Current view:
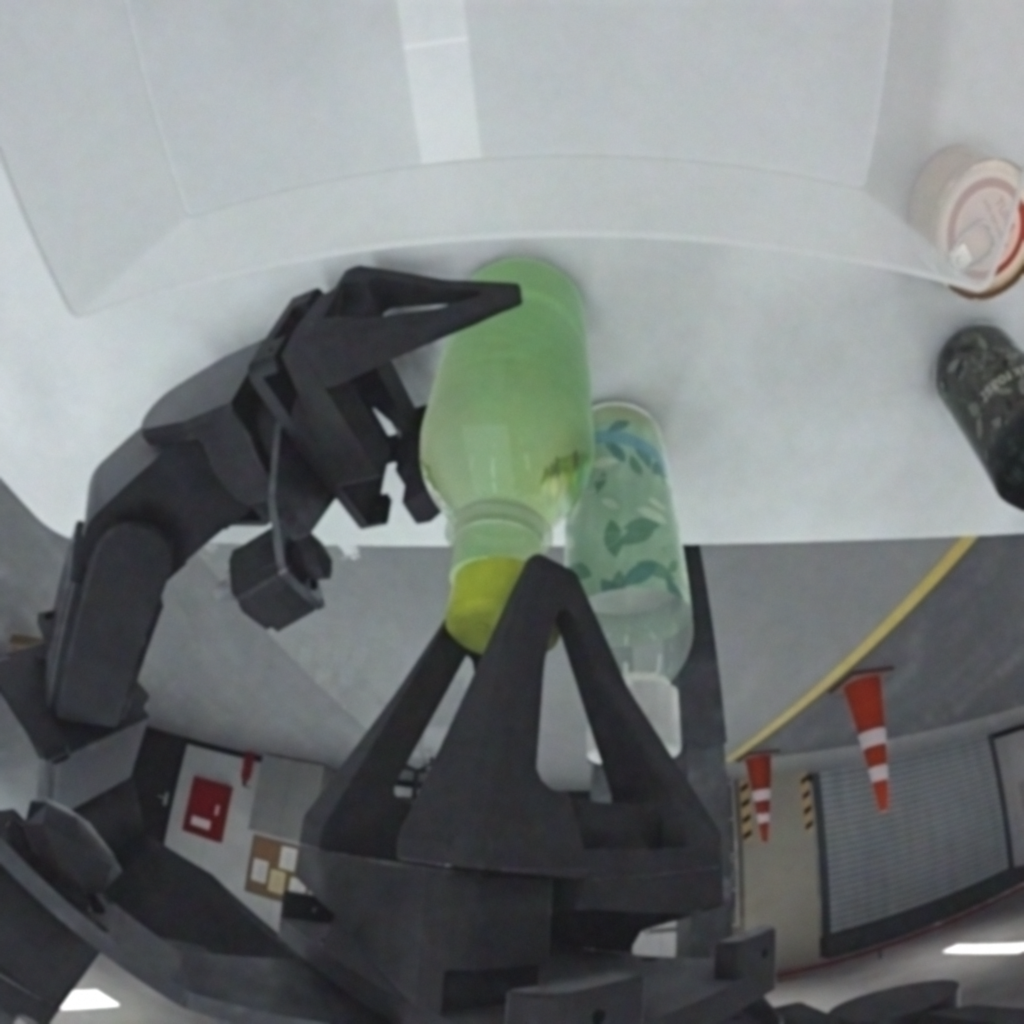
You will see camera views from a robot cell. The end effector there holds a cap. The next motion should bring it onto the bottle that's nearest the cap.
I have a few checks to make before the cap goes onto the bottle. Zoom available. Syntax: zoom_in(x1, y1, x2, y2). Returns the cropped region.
zoom_in(420, 480, 620, 680)
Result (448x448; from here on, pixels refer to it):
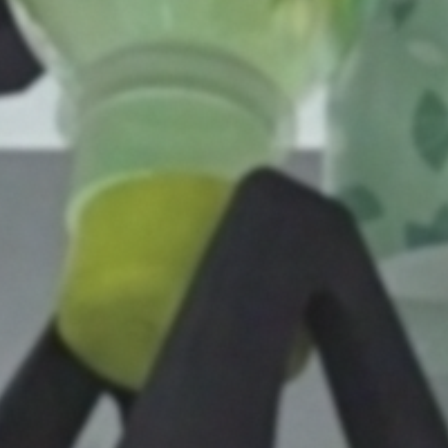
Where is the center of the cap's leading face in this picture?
[199, 249]
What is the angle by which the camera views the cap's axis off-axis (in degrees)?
57.3
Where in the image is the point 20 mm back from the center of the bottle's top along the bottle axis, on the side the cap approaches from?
[153, 372]
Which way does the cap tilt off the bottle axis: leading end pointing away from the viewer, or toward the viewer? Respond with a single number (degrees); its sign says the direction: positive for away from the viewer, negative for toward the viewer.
2.6
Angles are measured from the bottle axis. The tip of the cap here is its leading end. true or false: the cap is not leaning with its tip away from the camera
false
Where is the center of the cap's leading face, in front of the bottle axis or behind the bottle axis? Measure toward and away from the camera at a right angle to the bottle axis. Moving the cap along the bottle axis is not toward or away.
in front
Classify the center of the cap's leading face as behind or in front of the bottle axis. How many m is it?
0.006 m in front
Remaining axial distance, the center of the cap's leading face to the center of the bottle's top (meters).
0.006 m
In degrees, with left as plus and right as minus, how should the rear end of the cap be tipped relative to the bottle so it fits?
-4.8°
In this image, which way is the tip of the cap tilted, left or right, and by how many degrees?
Right, 4.8 degrees
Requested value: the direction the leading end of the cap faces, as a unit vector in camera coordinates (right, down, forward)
[0.14, -0.74, 0.66]
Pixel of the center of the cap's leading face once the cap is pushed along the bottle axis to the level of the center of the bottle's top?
[202, 208]
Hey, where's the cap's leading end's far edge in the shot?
[192, 311]
